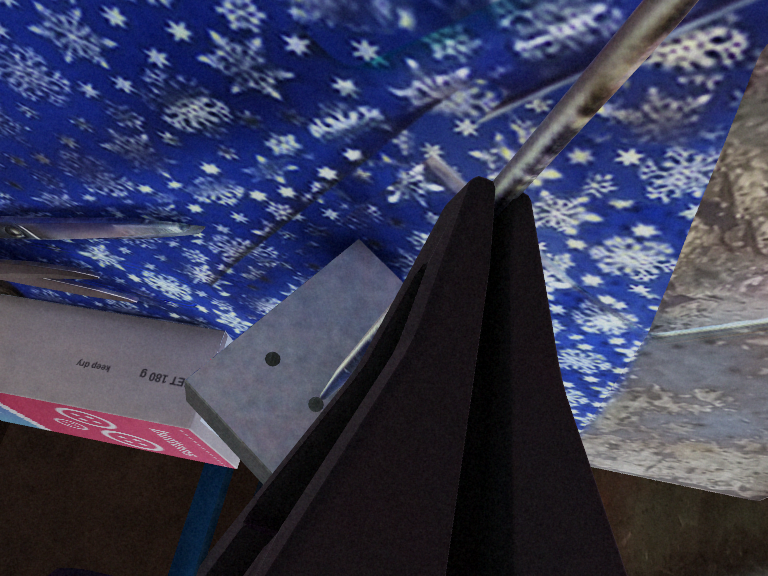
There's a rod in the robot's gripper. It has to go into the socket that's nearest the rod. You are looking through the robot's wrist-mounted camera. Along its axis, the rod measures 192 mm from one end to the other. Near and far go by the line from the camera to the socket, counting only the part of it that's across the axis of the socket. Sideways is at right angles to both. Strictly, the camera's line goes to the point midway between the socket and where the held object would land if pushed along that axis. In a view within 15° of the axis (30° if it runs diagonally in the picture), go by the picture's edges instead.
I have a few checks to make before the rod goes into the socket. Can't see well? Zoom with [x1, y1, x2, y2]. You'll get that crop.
[270, 350, 370, 450]
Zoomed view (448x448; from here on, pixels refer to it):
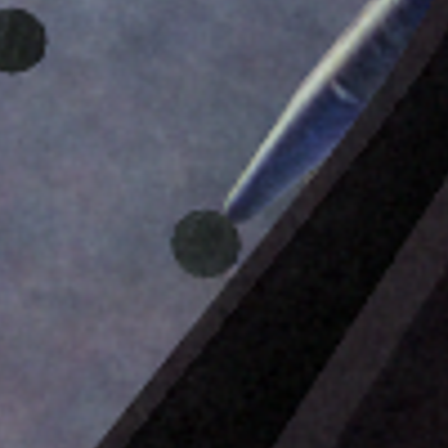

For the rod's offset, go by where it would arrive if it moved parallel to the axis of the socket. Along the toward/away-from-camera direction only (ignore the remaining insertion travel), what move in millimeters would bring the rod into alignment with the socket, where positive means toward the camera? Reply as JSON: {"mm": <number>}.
{"mm": 2}

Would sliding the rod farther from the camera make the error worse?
Yes

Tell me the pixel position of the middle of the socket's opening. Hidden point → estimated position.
(206, 243)

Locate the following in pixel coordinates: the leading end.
(236, 213)

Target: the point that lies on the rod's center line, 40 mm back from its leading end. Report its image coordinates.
(368, 62)

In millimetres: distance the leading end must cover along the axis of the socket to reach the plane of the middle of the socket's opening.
2 mm

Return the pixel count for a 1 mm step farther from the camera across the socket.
13.2

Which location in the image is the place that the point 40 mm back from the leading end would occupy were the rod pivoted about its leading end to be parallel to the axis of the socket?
(334, 51)

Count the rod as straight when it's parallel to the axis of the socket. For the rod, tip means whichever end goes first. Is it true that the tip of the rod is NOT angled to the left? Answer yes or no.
no

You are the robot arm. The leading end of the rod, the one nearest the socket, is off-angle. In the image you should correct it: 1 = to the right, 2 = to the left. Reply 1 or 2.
1

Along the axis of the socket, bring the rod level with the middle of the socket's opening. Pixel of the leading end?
(231, 221)
